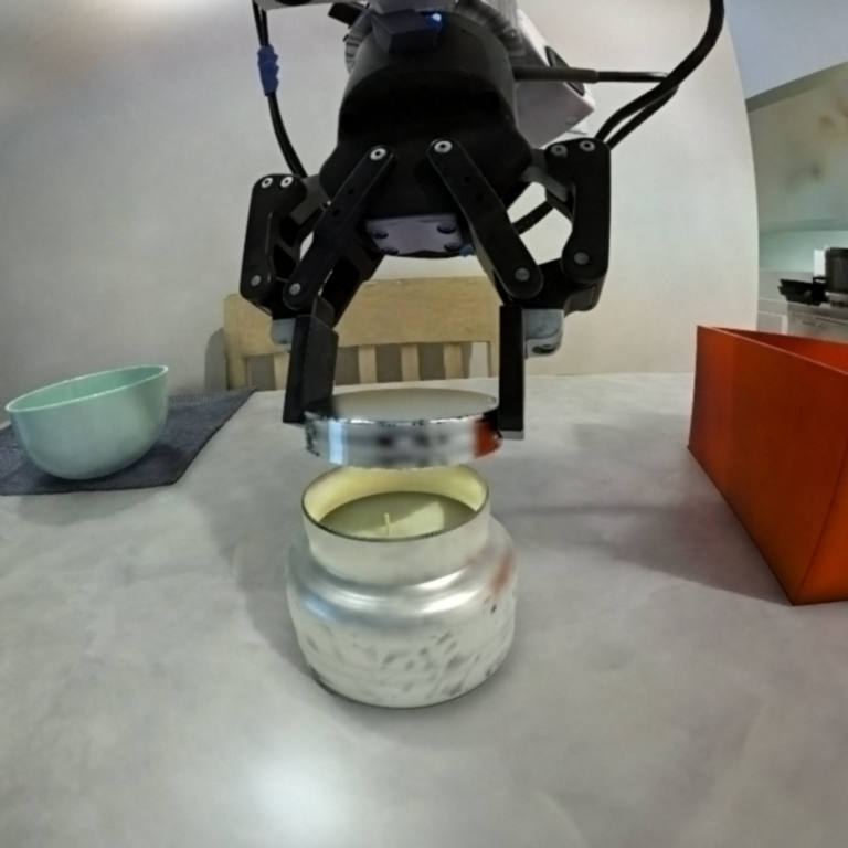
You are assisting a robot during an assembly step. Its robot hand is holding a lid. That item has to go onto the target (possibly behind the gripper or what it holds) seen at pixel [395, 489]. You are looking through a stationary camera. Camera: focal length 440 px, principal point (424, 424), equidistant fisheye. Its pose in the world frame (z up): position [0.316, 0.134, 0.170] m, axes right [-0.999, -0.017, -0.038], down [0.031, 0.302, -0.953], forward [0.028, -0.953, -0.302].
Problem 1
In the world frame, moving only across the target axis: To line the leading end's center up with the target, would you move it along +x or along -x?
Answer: +x
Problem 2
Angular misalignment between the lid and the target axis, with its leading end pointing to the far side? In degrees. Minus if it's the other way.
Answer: -5
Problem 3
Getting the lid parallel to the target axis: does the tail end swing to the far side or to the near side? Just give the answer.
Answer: Near side
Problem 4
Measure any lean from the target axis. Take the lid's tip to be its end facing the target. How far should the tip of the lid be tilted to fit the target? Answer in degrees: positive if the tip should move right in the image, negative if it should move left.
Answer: +2°
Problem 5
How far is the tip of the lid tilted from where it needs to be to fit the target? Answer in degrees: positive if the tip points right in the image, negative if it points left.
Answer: -2°
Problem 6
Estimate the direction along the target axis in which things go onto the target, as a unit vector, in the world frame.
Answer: [0.00, 0.00, -1.00]
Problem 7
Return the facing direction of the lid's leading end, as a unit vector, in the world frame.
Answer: [0.02, 0.09, -1.00]
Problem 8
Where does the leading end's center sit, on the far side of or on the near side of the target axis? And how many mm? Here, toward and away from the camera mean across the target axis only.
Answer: Far side, 10 mm
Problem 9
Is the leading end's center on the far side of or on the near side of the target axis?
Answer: Far side
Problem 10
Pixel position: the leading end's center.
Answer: (404, 440)
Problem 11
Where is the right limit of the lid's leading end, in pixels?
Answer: (500, 436)
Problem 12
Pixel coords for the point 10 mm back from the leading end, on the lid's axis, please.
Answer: (403, 409)
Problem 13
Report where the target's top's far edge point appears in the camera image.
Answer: (393, 455)
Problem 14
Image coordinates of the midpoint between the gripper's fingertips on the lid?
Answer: (398, 445)
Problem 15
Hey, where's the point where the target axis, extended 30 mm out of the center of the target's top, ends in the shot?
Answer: (388, 396)
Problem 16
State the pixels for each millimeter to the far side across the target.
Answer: 1.4
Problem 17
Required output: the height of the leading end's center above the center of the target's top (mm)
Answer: 13 mm
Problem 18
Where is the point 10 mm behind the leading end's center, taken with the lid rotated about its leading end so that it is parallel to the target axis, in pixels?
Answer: (402, 410)
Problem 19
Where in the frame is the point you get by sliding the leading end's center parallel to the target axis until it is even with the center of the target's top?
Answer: (406, 476)
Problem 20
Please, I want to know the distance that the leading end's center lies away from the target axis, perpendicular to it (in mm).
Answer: 11 mm
